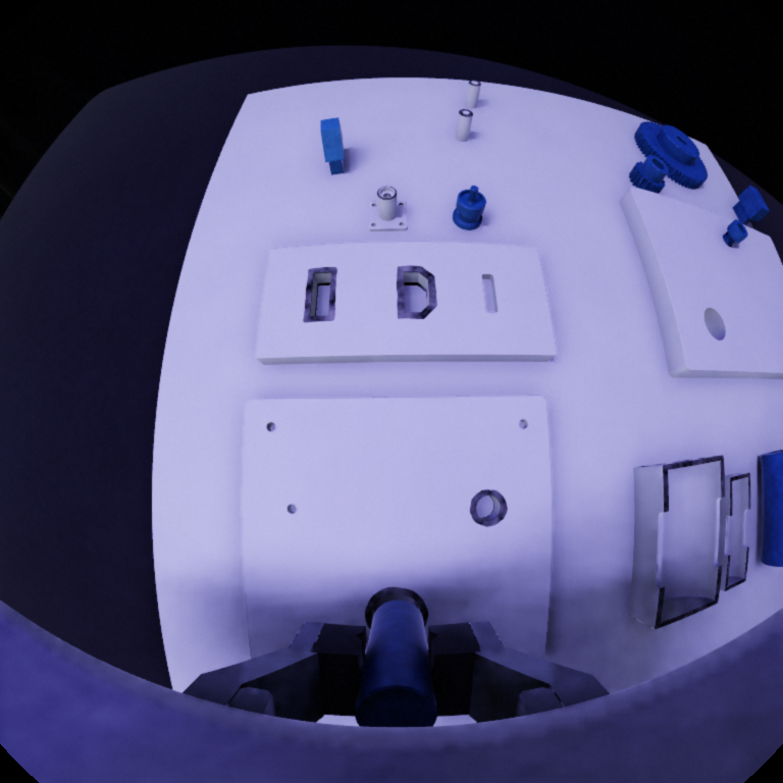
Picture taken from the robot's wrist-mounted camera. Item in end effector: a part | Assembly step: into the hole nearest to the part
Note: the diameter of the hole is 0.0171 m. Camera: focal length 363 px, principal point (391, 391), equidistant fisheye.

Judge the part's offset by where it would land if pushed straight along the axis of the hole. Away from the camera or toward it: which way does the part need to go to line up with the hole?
away
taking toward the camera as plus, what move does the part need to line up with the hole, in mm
-3.4 mm
